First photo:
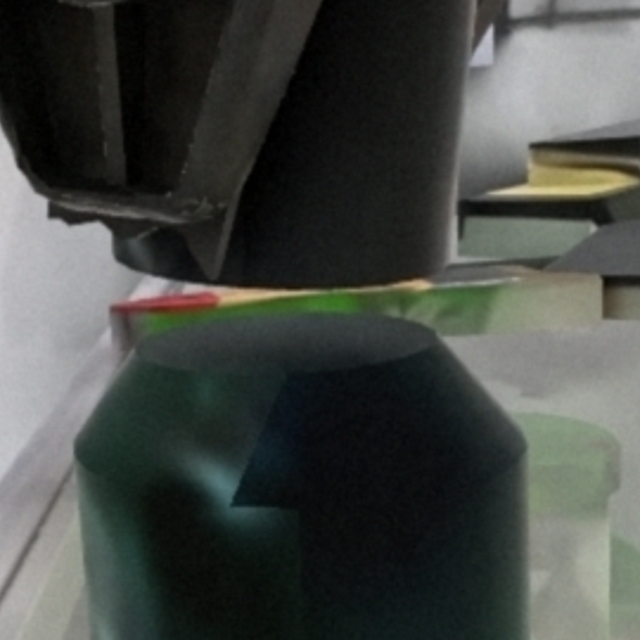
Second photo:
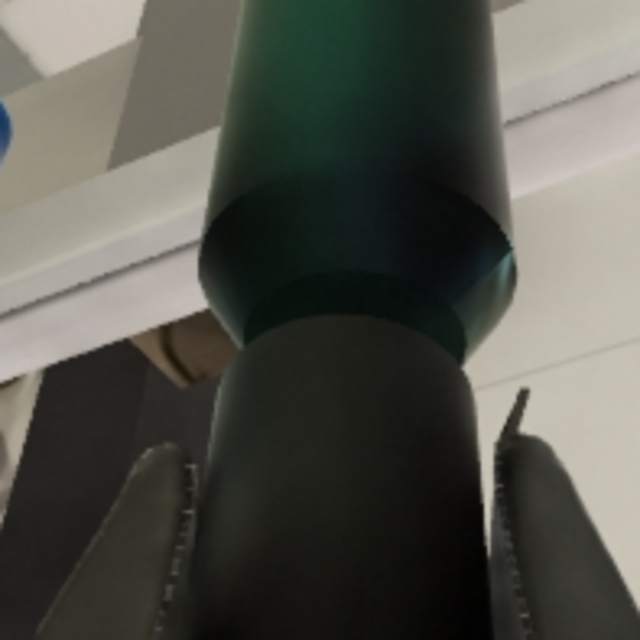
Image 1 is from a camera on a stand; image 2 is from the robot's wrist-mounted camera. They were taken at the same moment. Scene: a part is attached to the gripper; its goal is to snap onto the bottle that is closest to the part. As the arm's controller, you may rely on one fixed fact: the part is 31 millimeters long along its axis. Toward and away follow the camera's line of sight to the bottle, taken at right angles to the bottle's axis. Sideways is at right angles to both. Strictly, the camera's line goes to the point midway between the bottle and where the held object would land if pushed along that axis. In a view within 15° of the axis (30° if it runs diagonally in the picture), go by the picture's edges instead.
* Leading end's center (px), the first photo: (271, 253)
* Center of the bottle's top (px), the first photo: (278, 339)
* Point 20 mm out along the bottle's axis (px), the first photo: (262, 36)
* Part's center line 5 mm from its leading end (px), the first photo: (276, 179)
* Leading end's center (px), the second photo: (346, 409)
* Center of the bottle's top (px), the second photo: (354, 343)
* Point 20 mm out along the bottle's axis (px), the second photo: (345, 590)
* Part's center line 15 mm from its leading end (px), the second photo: (338, 590)
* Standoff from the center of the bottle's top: 6 mm
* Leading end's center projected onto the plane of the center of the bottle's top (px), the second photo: (348, 347)
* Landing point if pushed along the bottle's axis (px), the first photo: (276, 337)
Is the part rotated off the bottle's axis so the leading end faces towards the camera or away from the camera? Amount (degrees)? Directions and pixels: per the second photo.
Away, 7°
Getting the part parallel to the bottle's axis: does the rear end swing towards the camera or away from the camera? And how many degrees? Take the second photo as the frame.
Away, 7°
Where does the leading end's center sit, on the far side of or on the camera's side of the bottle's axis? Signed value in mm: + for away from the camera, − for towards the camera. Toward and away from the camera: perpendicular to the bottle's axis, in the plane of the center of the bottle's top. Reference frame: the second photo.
0
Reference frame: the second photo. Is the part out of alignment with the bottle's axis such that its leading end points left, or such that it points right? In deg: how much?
0°
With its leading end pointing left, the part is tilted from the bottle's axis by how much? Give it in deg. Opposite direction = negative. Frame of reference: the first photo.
6
